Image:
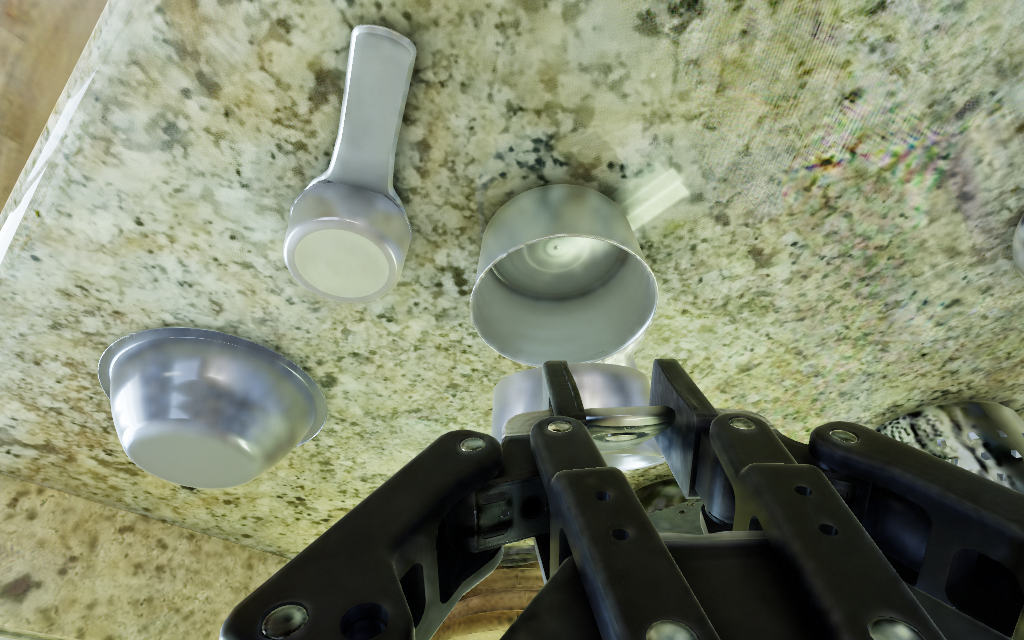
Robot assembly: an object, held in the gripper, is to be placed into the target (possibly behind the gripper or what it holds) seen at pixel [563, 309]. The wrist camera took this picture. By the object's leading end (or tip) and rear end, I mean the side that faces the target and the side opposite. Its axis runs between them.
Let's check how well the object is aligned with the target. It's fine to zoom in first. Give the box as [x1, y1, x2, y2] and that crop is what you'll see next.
[370, 110, 750, 490]
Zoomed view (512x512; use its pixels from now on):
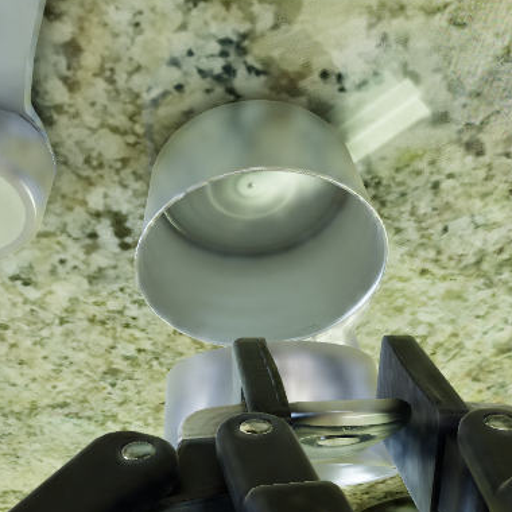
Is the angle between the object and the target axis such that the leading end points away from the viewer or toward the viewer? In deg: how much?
23 deg toward
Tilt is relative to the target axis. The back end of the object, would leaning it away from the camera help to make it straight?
No
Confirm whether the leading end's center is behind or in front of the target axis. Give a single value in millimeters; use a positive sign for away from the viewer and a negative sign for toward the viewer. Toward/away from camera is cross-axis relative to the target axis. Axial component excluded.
+9
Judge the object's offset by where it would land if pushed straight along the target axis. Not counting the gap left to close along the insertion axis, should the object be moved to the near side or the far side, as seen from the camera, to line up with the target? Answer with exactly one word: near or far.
near
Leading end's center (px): (269, 368)
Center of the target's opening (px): (261, 269)
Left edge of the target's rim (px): (140, 283)
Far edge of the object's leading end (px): (273, 390)
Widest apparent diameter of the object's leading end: 207 px
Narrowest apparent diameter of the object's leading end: 51 px
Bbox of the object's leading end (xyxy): [167, 338, 374, 391]
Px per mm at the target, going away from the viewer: 2.0
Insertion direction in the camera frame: [-0.02, -0.72, 0.69]
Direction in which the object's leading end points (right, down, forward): [-0.04, -0.93, 0.35]
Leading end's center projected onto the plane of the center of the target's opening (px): (260, 287)
